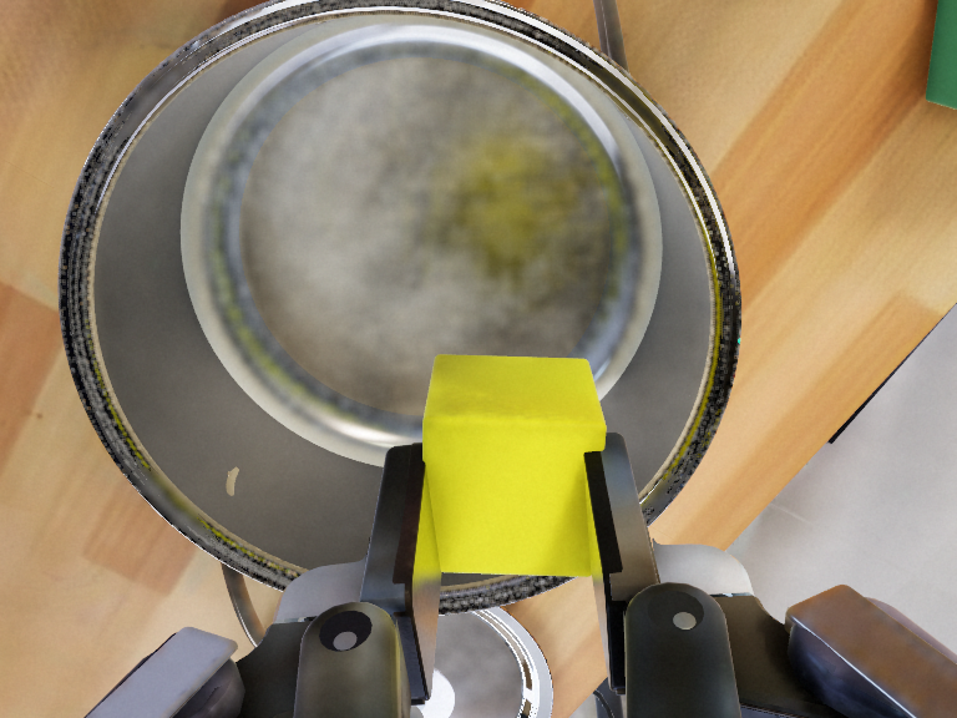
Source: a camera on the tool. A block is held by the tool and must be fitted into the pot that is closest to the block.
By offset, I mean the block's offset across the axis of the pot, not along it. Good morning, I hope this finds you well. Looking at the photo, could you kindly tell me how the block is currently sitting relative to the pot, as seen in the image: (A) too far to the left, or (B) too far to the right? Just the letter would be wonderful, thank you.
B

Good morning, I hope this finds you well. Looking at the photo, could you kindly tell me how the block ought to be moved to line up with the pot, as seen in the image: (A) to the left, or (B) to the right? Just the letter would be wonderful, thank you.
A

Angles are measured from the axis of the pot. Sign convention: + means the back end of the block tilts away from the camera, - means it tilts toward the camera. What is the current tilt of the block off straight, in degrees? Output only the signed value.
-3

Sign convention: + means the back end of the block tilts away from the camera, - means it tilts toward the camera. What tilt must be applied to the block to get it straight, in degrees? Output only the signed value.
+3

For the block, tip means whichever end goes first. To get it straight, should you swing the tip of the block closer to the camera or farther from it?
closer

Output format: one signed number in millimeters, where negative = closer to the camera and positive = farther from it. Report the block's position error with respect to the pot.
12.7

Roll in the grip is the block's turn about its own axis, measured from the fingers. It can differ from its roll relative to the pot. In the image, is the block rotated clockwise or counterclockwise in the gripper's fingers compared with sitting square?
clockwise

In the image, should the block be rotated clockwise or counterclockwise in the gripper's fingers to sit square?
counterclockwise

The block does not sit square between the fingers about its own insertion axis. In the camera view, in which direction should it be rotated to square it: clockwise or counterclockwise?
Counterclockwise
